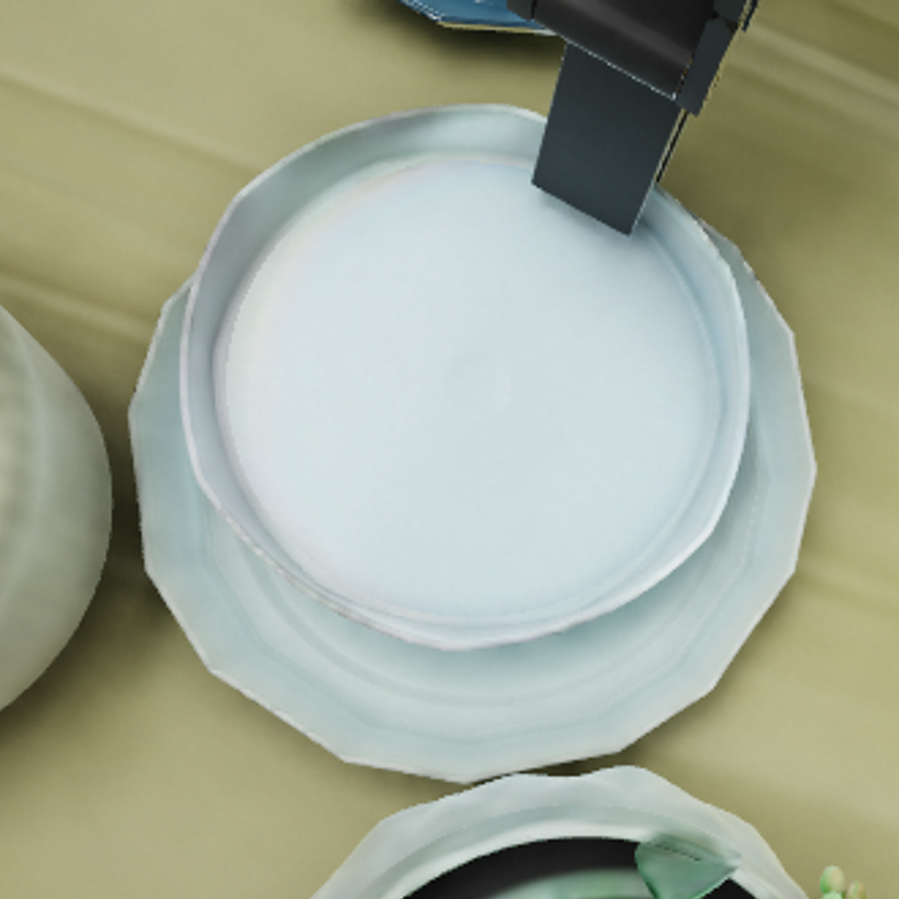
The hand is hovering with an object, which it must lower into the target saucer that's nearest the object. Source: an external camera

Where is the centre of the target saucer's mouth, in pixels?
(491, 442)
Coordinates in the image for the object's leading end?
(478, 386)
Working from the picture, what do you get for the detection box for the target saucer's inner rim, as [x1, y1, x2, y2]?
[136, 138, 808, 773]
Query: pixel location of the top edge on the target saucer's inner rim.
(504, 133)
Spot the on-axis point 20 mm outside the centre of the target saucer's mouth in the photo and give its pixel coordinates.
(492, 423)
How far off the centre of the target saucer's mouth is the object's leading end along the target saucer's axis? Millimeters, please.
Hard to tell when looking along the axis: about 0 to 10 mm. A look from the side would settle it.
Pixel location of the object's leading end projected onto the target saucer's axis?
(491, 441)
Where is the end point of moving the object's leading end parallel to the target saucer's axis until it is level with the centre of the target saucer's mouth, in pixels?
(478, 388)
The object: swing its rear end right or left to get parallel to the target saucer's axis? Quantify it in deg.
left, 1.2°
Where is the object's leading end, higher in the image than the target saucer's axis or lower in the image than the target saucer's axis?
higher
